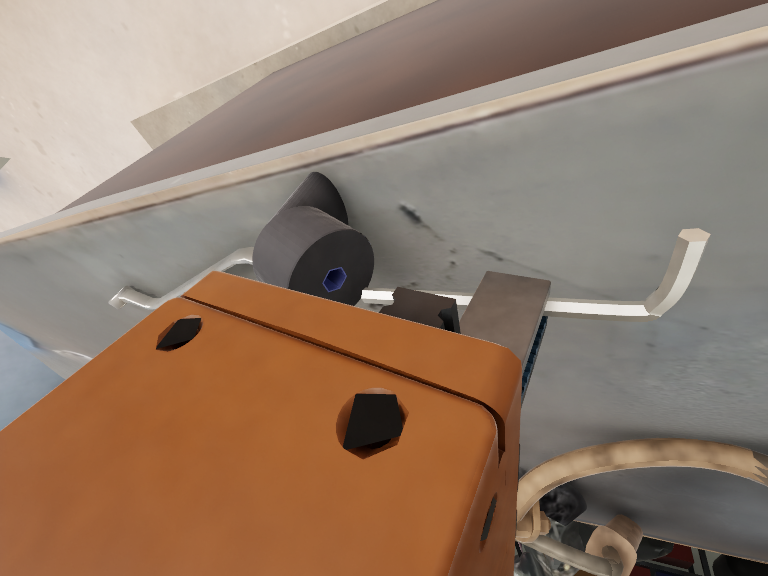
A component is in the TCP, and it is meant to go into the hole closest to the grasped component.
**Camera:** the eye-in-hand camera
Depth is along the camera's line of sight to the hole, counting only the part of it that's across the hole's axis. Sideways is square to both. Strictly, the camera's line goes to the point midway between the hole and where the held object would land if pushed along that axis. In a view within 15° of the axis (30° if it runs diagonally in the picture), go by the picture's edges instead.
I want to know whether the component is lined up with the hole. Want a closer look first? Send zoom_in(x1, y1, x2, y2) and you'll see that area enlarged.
zoom_in(280, 240, 390, 350)
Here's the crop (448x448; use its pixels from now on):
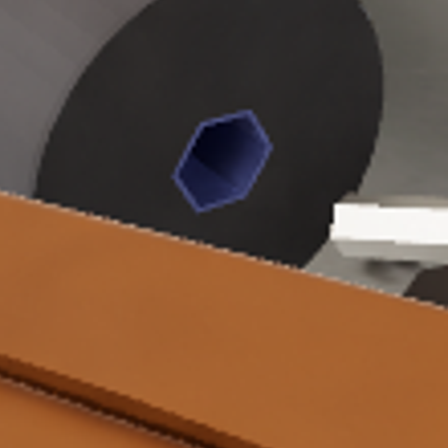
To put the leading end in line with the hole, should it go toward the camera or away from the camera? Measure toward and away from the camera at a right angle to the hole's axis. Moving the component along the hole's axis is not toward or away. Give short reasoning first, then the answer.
Leading end at x=345, y=224, hole at x=223, y=161
Gap along the axis ≈ 13.2 mm
Pushed straight in, it lands at x=274, y=173
Its miss has a component of 47.4 px away from the camera
Scale that way ≈ 5.77 px/mm
Offset = 47.4 / 5.77 = 8.2 mm
So: toward
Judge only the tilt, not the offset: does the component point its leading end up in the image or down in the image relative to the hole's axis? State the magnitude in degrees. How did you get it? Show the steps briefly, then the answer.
Leading end at x=345, y=224
10 mm back along its center line: x=426, y=228
If it were straight, that would be at x=403, y=266
The difference has a component of 44.5 px up in the image
At about 9.06 px/mm, that's 44.5 / 9.06 = 4.9 mm
Its tail end leans asin(4.9 / 10) = 29° that way, so its leading end points down in the image
So: 29° down
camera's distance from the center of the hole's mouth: 16.4 cm
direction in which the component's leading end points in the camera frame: [-0.92, -0.04, 0.39]
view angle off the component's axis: 64°
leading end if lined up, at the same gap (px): x=295, y=214
